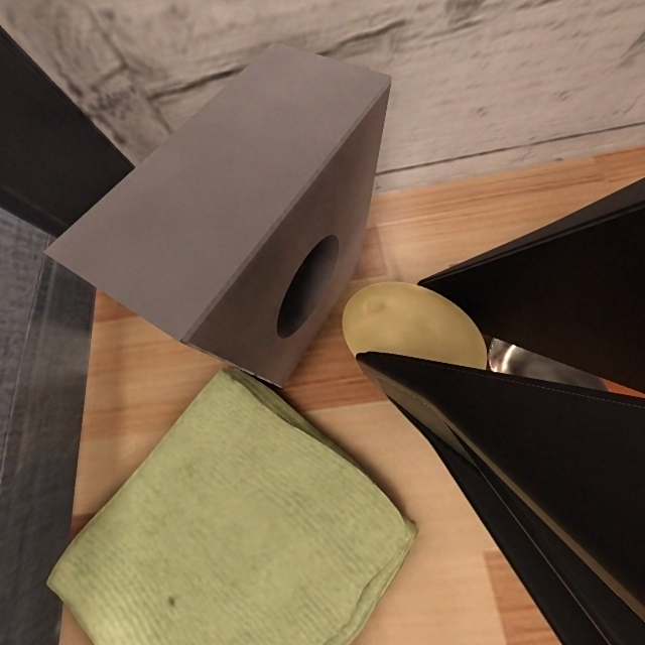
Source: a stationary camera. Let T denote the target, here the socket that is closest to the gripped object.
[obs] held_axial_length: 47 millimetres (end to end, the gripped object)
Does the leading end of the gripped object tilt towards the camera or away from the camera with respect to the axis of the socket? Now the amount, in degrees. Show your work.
Leading end at (346, 304)
30 mm back along its center line: (429, 347)
If it were straight, that would be at (433, 350)
The difference has a component of 3.5 px away from the camera
At about 0.7 px/mm, that's 3.5 / 0.7 = 5.0 mm
Its rear end leans asin(5.0 / 30) = 10° that way, so its leading end points towards the camera
=> towards, 10 deg
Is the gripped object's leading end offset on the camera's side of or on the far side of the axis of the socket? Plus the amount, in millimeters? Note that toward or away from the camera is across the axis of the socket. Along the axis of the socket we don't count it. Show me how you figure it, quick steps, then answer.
Leading end at (346, 304), socket at (310, 288)
Gap along the axis ≈ 11.5 mm
Pushed straight in, it lands at (316, 289)
Its miss has a component of 5.2 px away from the camera
Scale that way ≈ 0.92 px/mm
Offset = 5.2 / 0.92 = 5.7 mm
=> far side, 5.7 mm
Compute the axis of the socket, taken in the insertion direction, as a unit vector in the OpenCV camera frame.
[-0.86, -0.47, 0.21]
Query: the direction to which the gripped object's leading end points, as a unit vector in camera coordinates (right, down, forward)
[-0.88, -0.46, 0.04]
